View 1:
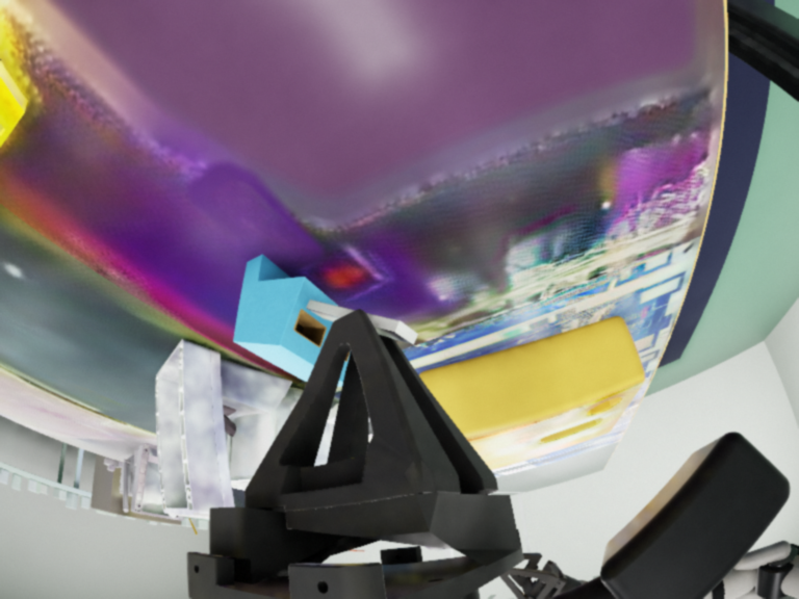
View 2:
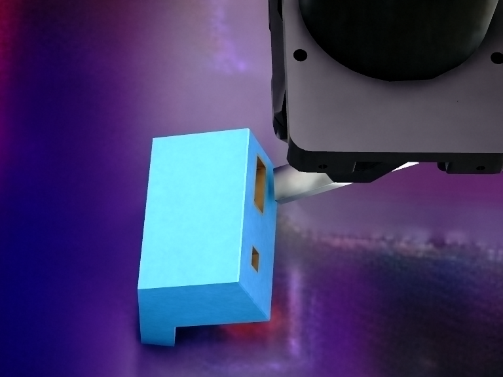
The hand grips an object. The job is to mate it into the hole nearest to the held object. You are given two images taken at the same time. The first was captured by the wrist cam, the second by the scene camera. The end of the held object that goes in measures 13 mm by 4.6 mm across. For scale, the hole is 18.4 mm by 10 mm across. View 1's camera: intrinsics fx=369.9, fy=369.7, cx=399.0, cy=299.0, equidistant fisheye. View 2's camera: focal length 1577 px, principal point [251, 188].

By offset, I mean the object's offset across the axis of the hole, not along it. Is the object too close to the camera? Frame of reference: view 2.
No.
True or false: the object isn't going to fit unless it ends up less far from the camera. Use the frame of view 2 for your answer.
True
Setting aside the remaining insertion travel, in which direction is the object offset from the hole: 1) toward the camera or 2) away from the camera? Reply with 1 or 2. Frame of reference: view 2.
2
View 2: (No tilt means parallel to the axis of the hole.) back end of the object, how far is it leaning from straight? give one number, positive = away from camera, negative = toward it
-10°
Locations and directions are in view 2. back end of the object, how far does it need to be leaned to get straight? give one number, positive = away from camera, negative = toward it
+10°
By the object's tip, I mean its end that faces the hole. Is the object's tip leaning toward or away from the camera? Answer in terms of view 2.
It's leaning away from the camera.
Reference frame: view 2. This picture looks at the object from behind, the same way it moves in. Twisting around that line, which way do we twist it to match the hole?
Clockwise.
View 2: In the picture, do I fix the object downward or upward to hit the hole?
Fix it upward in the picture.
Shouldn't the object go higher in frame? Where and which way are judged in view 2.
Yes
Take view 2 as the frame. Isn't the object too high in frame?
No
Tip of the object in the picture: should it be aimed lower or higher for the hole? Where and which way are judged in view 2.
higher
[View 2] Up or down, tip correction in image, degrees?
Up 10°
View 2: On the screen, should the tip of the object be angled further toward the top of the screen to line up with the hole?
Yes
